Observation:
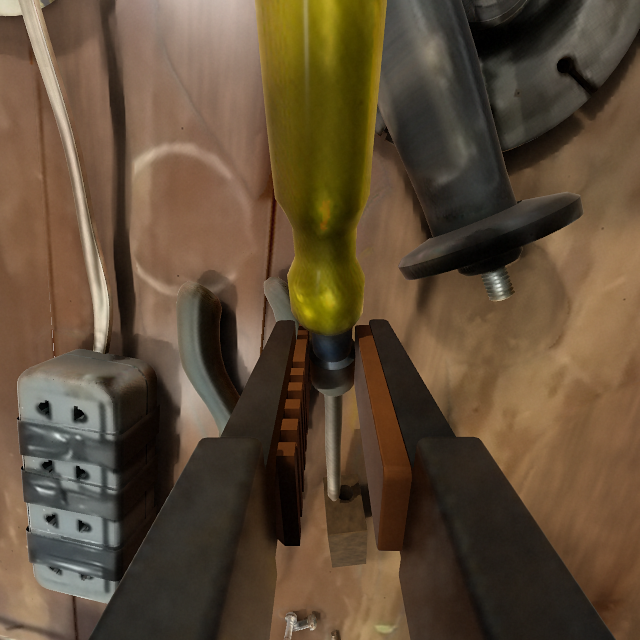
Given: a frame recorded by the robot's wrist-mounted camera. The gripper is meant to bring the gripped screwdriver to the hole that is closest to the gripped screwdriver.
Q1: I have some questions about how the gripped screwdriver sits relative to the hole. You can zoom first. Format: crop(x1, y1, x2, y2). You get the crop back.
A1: crop(290, 440, 390, 540)
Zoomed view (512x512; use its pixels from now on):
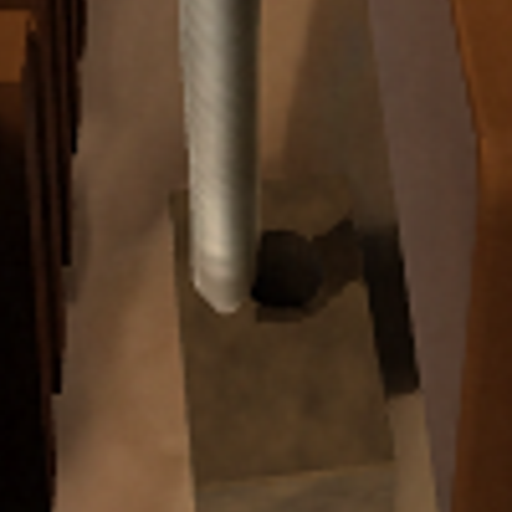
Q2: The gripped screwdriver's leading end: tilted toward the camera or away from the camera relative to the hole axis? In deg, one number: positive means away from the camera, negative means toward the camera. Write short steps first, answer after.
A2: If it were straight, the gripped screwdriver would be seen about 23° from end-on
It's seen about 21° from end-on
Its rear end leans 23 - 21 = 2° toward the camera, so its leading end points away from the camera
Answer: 2
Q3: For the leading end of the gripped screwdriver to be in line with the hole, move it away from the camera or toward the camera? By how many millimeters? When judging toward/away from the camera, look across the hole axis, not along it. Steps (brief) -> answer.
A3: Leading end at (225, 301), hole at (279, 269)
Gap along the axis ≈ 7.0 mm
Pushed straight in, it lands at (229, 341)
Its miss has a component of 68.6 px toward the camera
Scale that way ≈ 13.27 px/mm
Offset = 68.6 / 13.27 = 5.2 mm
Answer: Away, 5.2 mm
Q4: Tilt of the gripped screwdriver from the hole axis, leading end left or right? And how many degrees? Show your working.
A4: Leading end at (225, 301)
30 mm back along its center line: (228, 112)
If it were straight, that would be at (204, 91)
The difference has a component of 23.2 px right
At about 15.61 px/mm, that's 23.2 / 15.61 = 1.5 mm
Its rear end leans asin(1.5 / 30) = 3° that way, so its leading end points left
Answer: Left, 3°
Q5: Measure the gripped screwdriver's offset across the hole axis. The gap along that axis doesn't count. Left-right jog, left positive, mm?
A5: -4.4 mm
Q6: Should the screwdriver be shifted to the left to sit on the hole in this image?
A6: No
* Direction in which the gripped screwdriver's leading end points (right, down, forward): [0.02, 0.76, 0.65]
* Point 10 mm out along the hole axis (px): (275, 209)
